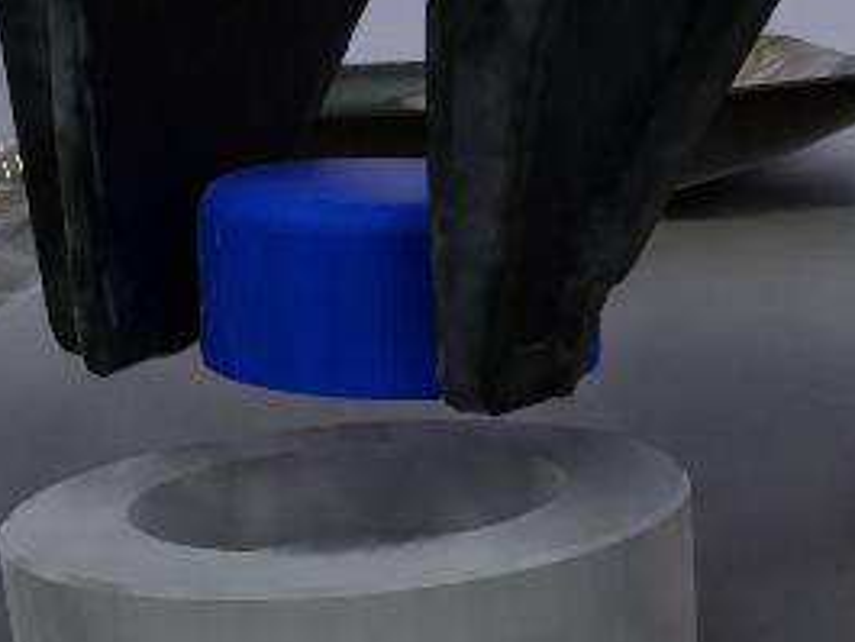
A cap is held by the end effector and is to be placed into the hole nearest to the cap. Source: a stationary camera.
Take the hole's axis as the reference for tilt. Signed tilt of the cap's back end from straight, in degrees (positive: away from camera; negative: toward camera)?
-2°
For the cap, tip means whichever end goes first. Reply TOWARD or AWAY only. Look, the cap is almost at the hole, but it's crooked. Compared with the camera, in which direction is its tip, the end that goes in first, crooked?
AWAY
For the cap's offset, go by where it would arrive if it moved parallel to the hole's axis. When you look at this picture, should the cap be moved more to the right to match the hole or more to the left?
left
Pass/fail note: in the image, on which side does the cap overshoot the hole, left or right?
Right
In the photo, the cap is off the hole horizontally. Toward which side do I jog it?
The left side
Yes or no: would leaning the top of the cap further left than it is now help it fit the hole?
yes
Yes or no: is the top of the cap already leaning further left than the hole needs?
no
